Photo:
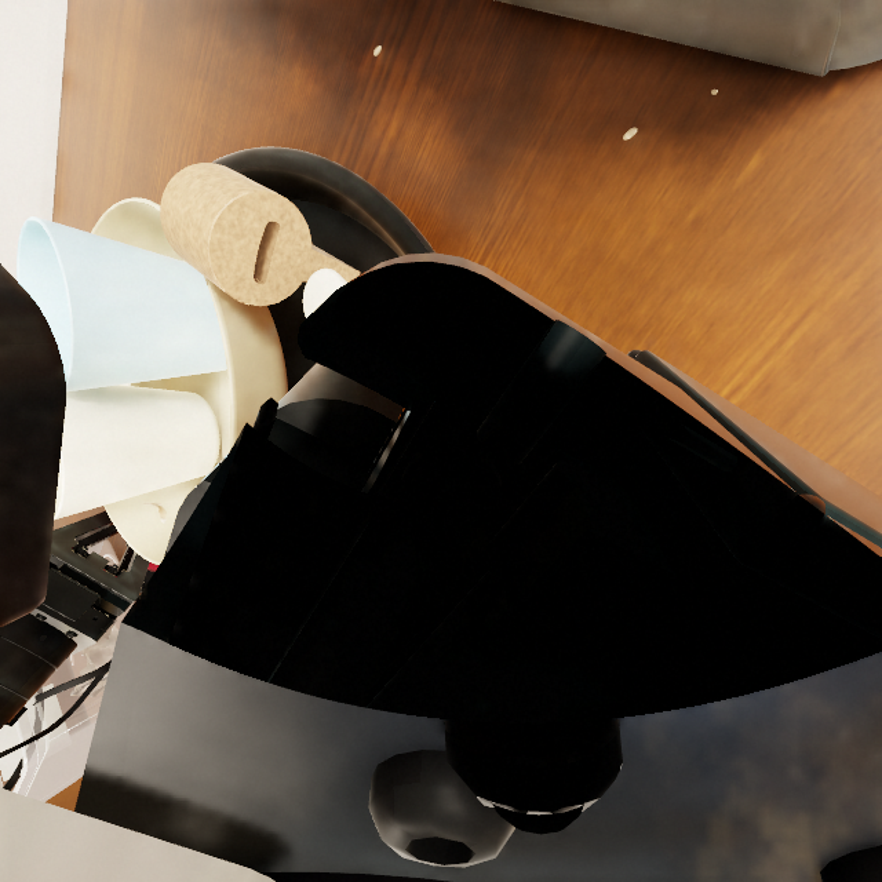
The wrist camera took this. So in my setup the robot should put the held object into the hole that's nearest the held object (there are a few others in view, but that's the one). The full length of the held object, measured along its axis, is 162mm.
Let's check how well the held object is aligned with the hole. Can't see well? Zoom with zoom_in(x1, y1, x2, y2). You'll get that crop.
zoom_in(210, 190, 370, 350)
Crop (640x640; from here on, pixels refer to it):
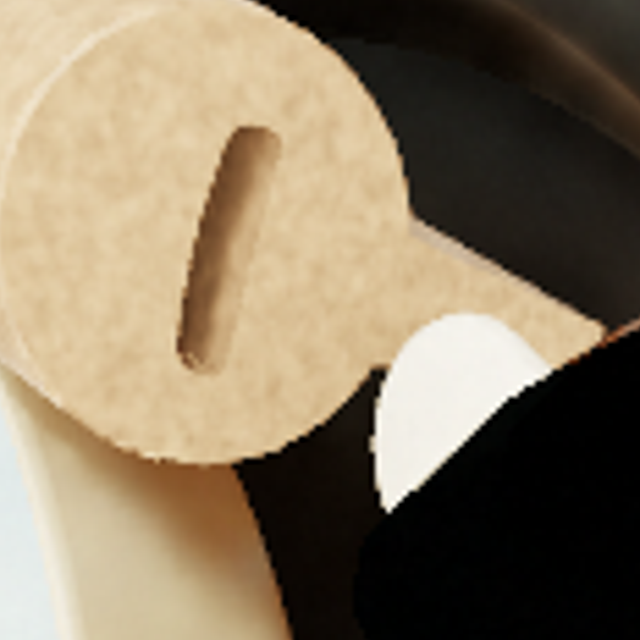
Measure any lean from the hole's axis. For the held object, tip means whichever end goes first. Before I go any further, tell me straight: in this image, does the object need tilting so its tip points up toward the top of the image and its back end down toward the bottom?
No
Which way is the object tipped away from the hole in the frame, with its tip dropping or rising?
rising
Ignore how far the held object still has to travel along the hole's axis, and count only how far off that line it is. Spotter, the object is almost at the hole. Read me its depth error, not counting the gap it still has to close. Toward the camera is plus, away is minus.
-8 mm
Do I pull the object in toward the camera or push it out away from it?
Pull it in toward the camera, 8 mm.
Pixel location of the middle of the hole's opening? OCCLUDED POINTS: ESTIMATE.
(223, 252)
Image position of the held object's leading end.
(396, 380)
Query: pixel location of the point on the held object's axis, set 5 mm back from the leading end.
(423, 407)
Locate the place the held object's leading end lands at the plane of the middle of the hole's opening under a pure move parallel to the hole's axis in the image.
(282, 306)
